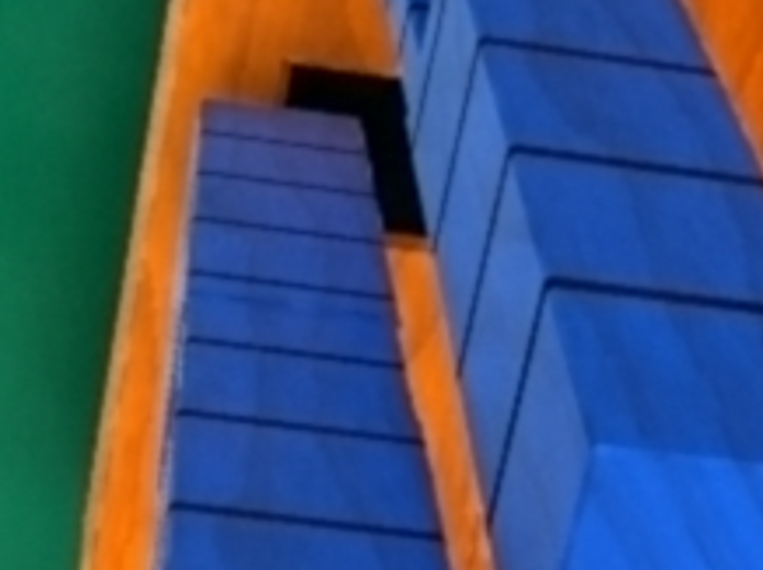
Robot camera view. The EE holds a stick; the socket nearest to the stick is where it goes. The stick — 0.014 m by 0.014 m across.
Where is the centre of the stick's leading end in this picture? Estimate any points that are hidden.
[269, 184]
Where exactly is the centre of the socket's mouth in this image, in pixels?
[363, 157]
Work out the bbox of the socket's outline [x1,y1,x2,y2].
[257, 61, 469, 248]
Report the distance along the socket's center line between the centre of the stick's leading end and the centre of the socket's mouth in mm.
4.4 mm
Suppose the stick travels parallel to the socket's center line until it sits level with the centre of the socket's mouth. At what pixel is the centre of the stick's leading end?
[268, 162]
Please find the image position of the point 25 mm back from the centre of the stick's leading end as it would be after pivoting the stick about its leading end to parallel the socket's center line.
[279, 325]
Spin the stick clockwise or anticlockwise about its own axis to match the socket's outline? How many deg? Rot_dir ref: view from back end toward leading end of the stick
1° clockwise
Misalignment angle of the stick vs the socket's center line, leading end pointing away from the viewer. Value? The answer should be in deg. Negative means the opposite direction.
13
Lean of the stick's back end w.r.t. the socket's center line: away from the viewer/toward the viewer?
Toward
